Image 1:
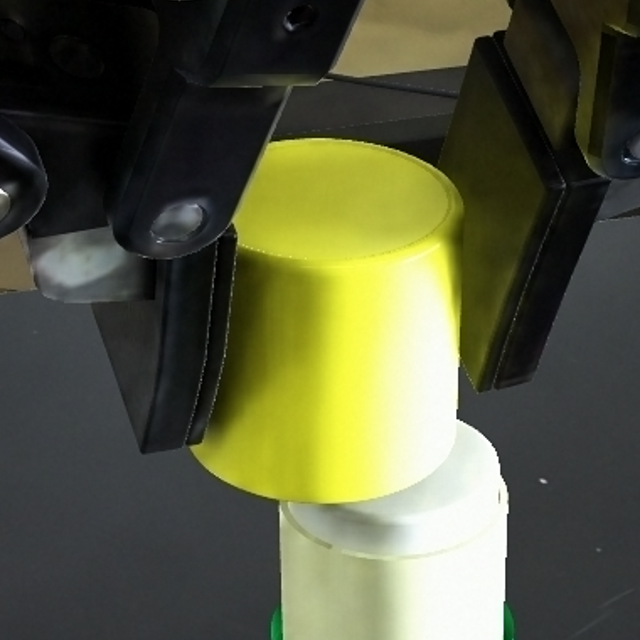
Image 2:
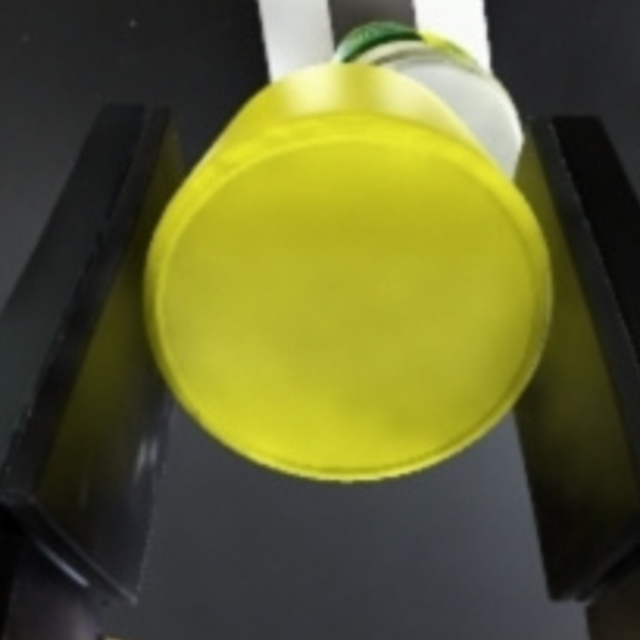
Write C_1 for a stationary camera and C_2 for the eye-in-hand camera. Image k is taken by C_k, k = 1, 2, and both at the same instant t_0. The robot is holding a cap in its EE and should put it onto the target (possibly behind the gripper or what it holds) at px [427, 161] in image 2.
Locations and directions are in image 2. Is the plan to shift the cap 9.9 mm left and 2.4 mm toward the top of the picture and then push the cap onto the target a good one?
Not yet. That move goes the wrong way. Shift the cap 9.9 mm right and 2.4 mm toward the top of the picture. Then push it straight on.
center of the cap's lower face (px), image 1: (321, 427)
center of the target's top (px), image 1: (393, 459)
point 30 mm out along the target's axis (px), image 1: (394, 229)
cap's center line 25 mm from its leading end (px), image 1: (322, 231)
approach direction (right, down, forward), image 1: [-0.03, 0.84, 0.54]
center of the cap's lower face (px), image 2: (345, 199)
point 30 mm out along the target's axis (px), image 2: (470, 247)
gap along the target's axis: 8.1 mm
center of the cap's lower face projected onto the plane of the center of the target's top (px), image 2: (346, 180)
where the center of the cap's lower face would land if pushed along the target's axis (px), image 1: (322, 487)
